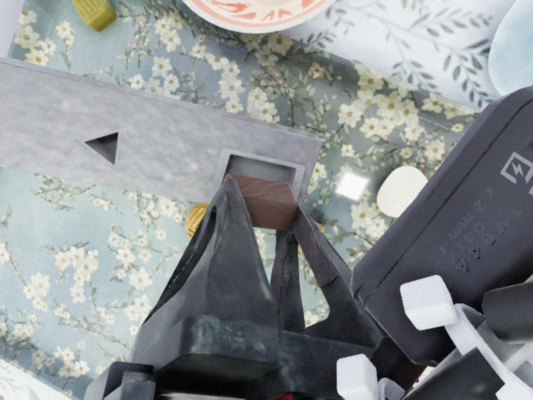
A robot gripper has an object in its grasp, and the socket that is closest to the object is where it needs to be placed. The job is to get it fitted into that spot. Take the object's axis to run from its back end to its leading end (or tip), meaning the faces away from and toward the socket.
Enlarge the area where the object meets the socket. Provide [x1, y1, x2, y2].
[180, 120, 340, 280]
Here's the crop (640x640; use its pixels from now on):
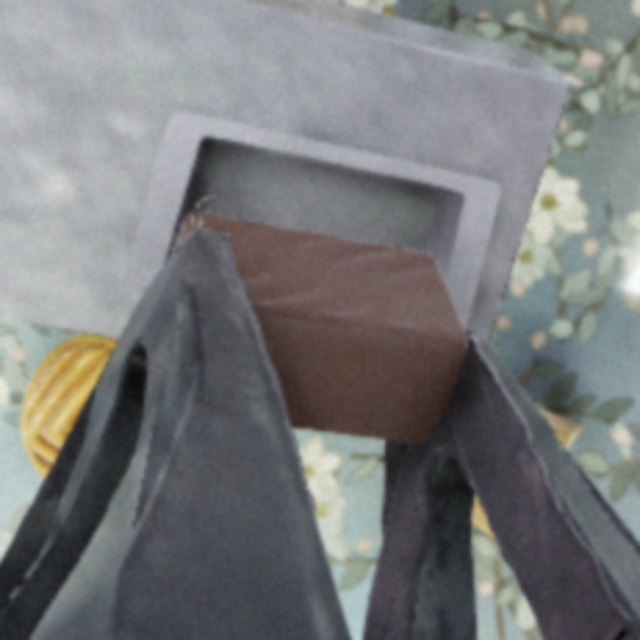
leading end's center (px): (295, 275)
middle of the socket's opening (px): (319, 233)
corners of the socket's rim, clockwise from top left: (195, 132), (474, 194), (434, 325), (162, 273)
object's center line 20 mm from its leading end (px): (320, 371)
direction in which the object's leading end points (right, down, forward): [-0.17, -0.57, 0.80]
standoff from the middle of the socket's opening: 10.9 mm
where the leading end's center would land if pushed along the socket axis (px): (285, 246)
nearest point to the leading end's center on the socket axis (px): (330, 261)
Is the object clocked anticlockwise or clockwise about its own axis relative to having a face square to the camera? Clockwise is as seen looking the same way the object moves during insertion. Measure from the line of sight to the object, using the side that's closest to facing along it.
clockwise
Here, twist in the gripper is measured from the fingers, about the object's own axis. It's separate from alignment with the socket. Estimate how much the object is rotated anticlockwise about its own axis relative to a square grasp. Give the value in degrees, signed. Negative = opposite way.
14.1
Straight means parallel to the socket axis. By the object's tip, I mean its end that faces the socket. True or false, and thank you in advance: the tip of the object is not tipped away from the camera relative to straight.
True
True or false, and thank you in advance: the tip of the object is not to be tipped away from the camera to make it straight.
False
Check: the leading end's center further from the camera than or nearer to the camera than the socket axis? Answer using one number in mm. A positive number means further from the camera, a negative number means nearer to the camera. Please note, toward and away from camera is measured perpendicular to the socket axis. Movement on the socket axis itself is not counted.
0.1
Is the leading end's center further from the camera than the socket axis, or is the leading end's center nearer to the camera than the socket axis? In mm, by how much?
further, 0.1 mm
